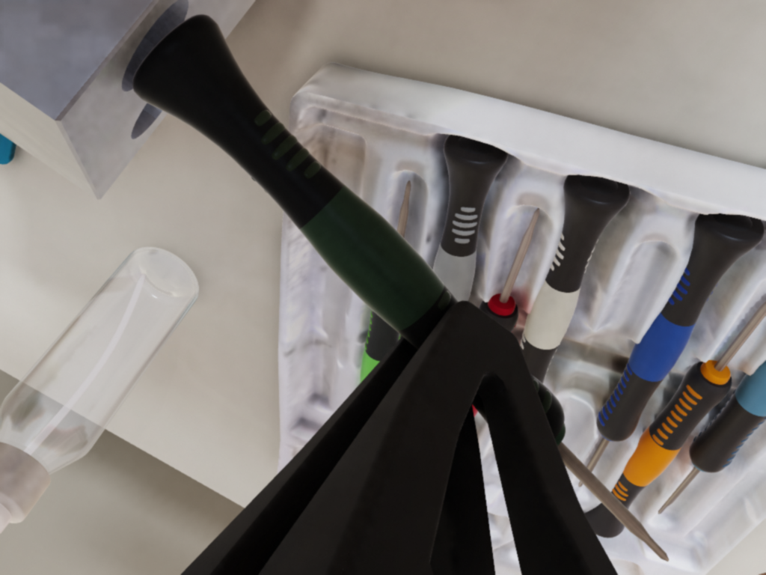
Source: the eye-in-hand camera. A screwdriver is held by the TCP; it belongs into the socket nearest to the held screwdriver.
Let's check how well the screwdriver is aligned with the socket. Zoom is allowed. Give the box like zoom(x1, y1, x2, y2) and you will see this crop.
zoom(0, 0, 470, 470)
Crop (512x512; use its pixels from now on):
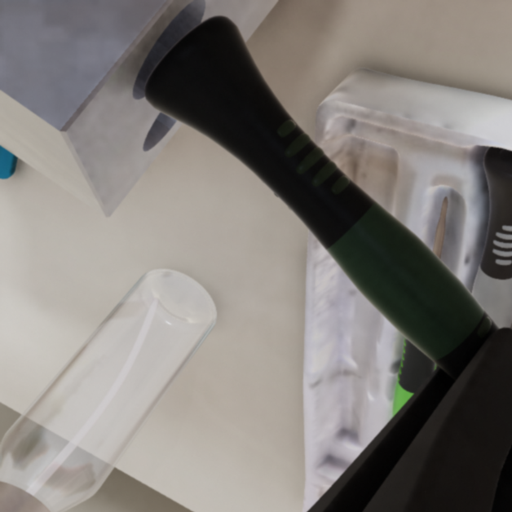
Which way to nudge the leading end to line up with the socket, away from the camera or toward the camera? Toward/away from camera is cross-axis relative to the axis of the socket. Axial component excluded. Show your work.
Leading end at (178, 50), socket at (169, 49)
Gap along the axis ≈ 2.4 mm
Pushed straight in, it lands at (165, 40)
Its miss has a component of 8.9 px toward the camera
Scale that way ≈ 1.58 px/mm
Offset = 8.9 / 1.58 = 5.6 mm
Answer: away
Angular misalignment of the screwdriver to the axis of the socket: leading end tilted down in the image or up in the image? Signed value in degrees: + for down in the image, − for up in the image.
-9
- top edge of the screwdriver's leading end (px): (218, 9)
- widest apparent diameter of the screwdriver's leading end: 113 px
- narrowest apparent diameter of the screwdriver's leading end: 28 px
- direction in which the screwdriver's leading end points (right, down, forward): [-0.69, -0.70, -0.20]
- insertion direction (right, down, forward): [-0.79, -0.57, -0.21]
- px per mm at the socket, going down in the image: 6.3
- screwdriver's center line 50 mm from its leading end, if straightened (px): (436, 242)
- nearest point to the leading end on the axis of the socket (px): (182, 59)
